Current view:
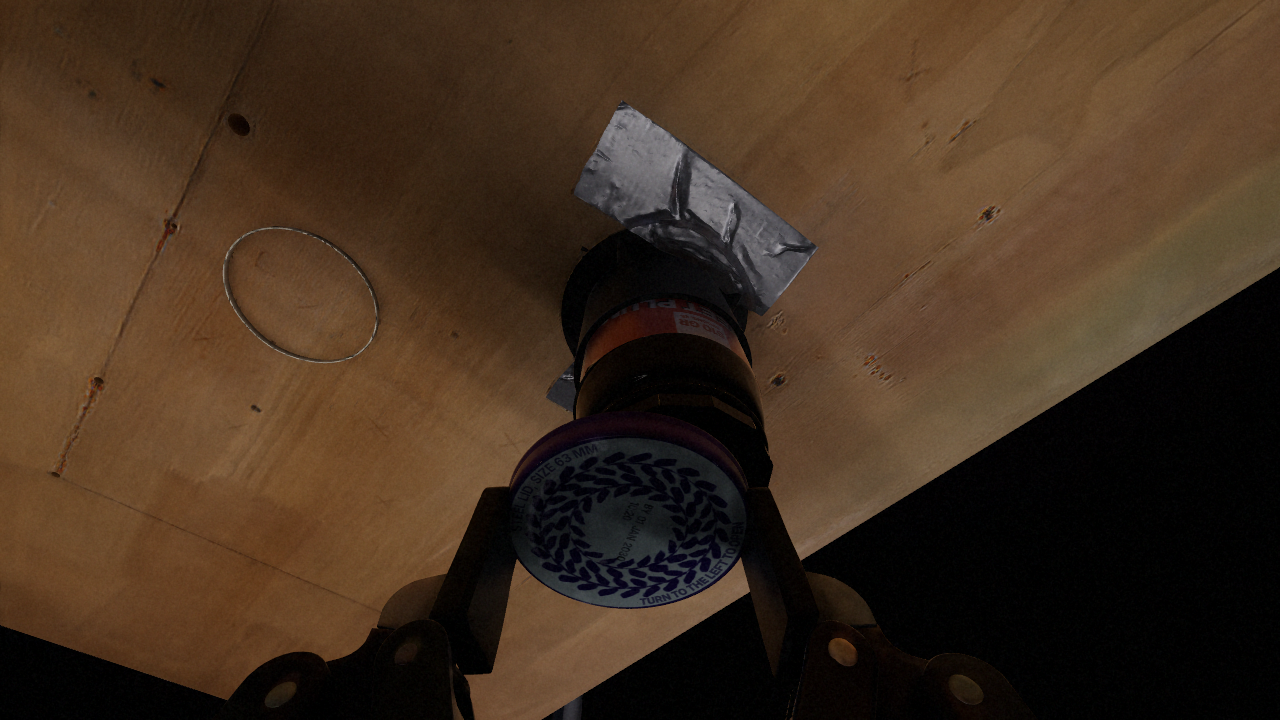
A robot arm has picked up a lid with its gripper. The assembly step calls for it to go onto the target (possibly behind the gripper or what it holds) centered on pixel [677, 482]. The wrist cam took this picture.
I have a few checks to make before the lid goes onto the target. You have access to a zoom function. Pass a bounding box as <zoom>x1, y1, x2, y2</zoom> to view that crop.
<zoom>390, 210, 900, 720</zoom>
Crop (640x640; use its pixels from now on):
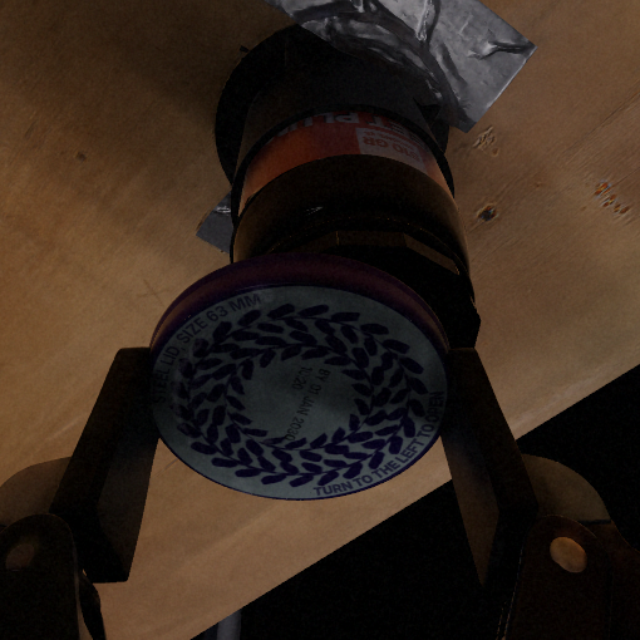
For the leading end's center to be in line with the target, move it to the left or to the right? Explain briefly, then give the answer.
Leading end at (299, 375), target at (360, 342)
Gap along the axis ≈ 13.9 mm
Pushed straight on, it lands at (299, 331)
Its miss has a component of 60.1 px to the left
Scale that way ≈ 4.04 px/mm
Offset = 60.1 / 4.04 = 14.9 mm
Answer: right
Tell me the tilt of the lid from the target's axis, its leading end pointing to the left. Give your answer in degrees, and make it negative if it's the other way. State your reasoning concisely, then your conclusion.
Leading end at (299, 375)
10 mm back along its center line: (299, 411)
If it were straight, that would be at (299, 412)
The difference has a component of 0.7 px to the left
At about 4.8 px/mm, that's 0.7 / 4.8 = 0.1 mm
Its rear end leans asin(0.1 / 10) = 1° that way, so its leading end points to the right
Answer: -1
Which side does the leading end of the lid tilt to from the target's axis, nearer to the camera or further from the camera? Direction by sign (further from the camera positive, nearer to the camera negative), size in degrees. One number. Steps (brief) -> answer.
If it were straight, the lid would be seen about 47° from end-on
It's seen about 46° from end-on
Its rear end leans 47 - 46 = 1° nearer to the camera, so its leading end points further from the camera
Answer: 1
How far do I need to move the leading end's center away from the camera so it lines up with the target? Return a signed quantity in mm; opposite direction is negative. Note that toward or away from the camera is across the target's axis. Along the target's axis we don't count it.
4.6
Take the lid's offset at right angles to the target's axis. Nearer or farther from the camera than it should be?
nearer
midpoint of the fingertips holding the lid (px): (300, 359)
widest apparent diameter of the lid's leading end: 303 px
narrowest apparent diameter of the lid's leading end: 221 px
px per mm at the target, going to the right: 4.0
